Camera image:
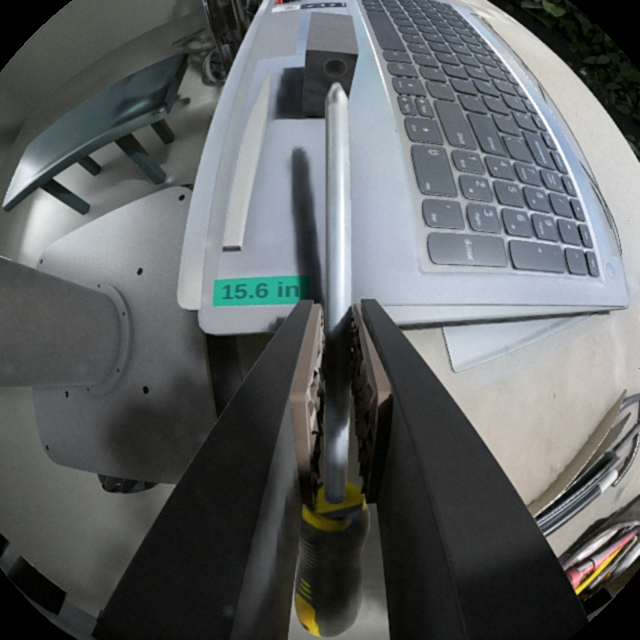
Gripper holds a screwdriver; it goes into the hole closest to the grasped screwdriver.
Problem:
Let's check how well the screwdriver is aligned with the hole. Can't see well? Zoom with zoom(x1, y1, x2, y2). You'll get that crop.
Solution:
zoom(280, 0, 420, 140)
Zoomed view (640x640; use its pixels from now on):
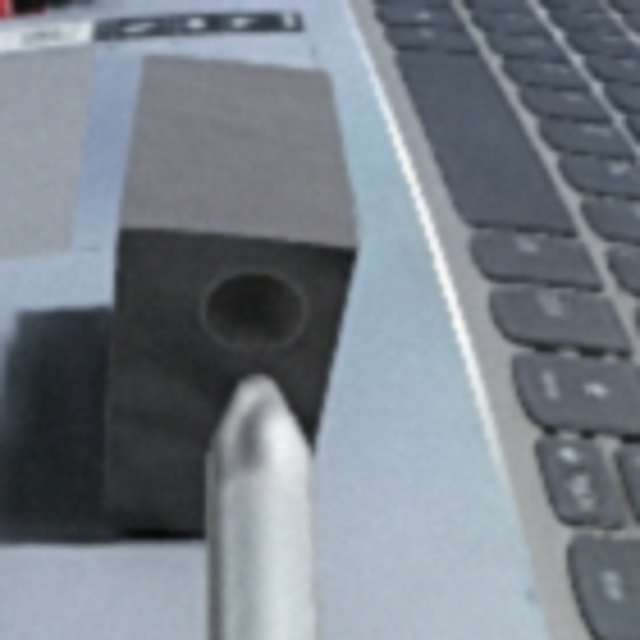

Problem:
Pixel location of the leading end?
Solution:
(256, 379)

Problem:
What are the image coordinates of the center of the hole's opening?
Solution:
(253, 311)

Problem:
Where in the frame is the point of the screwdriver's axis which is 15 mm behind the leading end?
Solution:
(260, 516)

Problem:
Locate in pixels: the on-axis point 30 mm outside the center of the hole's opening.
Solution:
(257, 495)

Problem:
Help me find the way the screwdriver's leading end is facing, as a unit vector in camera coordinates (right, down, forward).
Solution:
[0.00, -1.00, -0.09]

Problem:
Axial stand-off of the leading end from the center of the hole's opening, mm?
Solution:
19.6 mm

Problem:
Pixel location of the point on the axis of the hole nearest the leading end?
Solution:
(256, 422)

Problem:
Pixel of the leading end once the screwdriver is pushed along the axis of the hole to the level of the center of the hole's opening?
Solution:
(254, 271)

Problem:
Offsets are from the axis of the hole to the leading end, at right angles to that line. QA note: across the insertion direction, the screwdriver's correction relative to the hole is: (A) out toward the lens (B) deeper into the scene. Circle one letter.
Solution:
B

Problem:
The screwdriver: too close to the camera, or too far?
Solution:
Too close

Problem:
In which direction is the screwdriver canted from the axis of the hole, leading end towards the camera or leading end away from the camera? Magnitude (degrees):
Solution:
13° towards

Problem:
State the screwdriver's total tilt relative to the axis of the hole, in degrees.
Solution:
13
